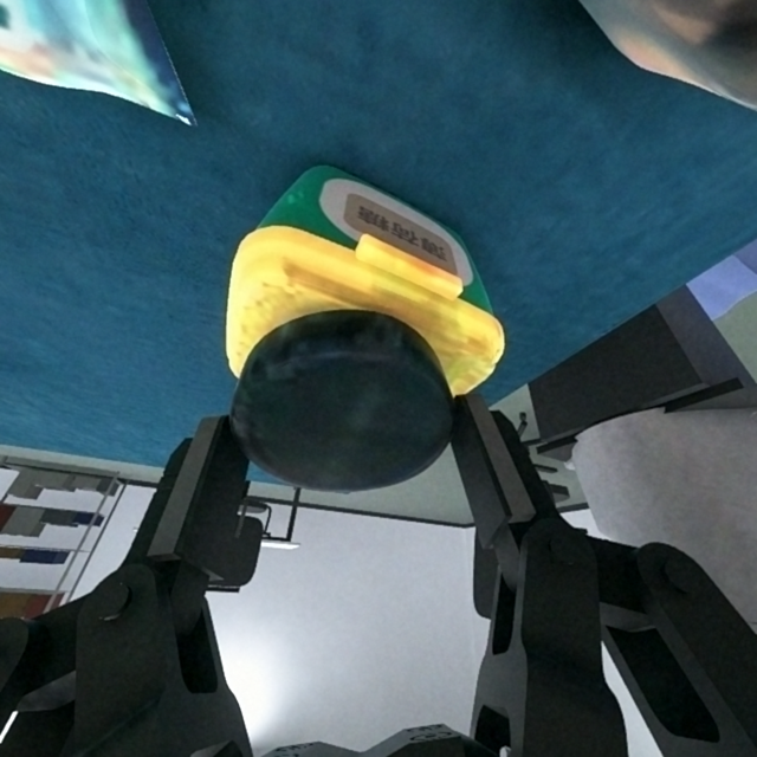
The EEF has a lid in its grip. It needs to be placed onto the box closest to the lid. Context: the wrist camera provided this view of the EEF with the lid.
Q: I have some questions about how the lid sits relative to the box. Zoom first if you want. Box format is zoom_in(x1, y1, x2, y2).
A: zoom_in(120, 140, 580, 600)
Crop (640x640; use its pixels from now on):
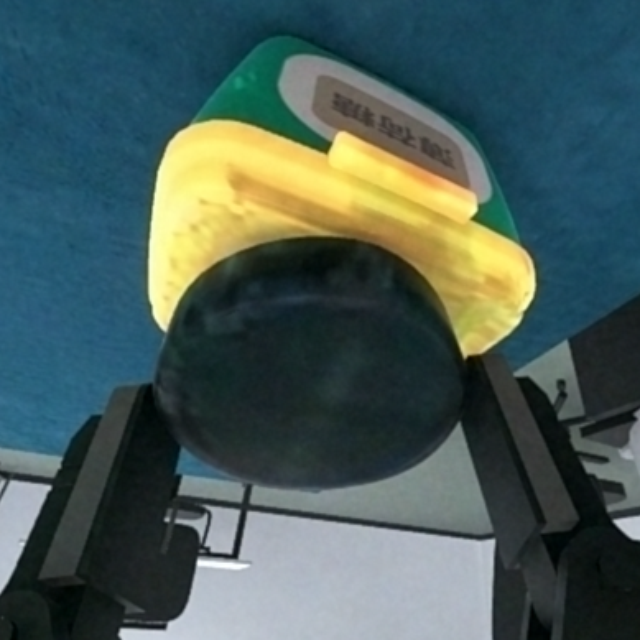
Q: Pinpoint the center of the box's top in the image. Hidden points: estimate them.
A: [329, 325]
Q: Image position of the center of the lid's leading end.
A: [319, 364]
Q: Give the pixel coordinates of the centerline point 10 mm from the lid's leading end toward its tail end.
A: [320, 398]
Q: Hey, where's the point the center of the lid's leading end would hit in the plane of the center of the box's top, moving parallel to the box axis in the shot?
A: [325, 318]
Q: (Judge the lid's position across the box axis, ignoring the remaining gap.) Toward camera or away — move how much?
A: 3.1 mm away from the camera.
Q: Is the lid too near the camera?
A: Yes
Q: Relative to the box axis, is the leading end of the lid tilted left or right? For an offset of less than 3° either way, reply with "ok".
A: left
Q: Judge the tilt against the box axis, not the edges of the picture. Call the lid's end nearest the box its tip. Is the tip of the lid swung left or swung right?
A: It's swung left.
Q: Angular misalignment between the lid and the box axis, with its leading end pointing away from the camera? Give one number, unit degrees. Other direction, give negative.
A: +15
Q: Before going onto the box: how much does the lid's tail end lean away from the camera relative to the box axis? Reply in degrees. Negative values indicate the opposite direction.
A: -15
